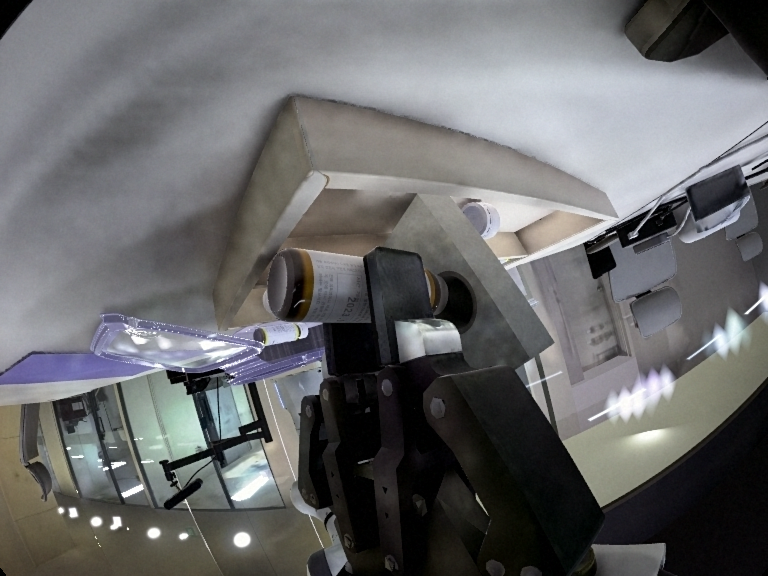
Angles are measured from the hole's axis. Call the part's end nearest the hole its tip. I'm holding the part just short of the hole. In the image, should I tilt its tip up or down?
Up
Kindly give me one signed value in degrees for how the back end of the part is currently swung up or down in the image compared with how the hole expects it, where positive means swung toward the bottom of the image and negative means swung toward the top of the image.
-11°
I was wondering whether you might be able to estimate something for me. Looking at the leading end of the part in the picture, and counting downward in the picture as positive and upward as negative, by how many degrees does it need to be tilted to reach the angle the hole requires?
-11°
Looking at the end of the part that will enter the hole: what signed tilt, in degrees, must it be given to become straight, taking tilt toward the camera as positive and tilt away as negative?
2°
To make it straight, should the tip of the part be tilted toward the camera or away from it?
The tip should be tilted 2° toward the camera.
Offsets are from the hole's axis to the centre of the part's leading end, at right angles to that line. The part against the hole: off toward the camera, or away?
away
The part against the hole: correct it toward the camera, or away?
toward the camera
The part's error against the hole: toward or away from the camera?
Away
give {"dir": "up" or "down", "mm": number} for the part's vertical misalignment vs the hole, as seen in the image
{"dir": "up", "mm": 5.4}
